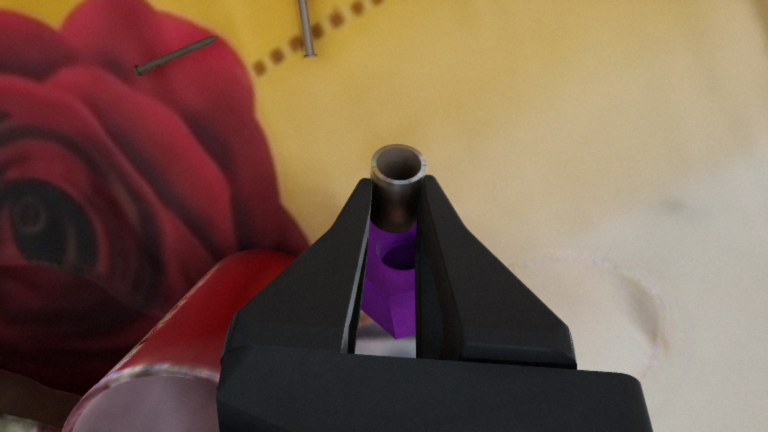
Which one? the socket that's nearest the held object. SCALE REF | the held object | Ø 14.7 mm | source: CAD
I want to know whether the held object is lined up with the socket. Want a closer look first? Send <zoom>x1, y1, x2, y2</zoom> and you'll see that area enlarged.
<zoom>310, 160, 470, 320</zoom>
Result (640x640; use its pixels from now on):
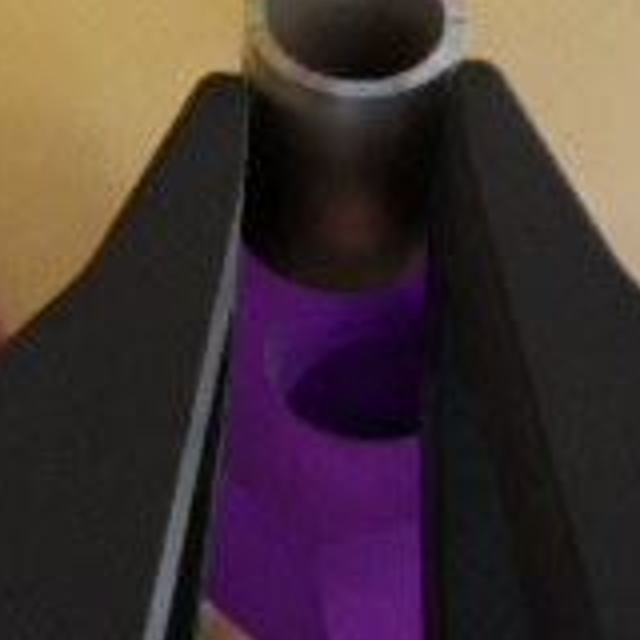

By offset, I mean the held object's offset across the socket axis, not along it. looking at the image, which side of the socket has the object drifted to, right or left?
left

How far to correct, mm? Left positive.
-2 mm

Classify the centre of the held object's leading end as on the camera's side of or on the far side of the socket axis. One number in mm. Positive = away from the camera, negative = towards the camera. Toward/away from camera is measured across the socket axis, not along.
0

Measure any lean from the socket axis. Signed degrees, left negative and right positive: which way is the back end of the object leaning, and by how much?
+9°
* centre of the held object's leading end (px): [337, 211]
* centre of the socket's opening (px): [380, 344]
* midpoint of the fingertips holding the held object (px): [342, 134]
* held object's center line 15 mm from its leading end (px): [350, 66]
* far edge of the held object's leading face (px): [326, 133]
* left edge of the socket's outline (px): [265, 360]
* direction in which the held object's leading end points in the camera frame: [-0.05, 0.64, 0.77]
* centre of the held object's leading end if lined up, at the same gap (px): [362, 207]
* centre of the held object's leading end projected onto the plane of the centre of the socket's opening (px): [357, 347]
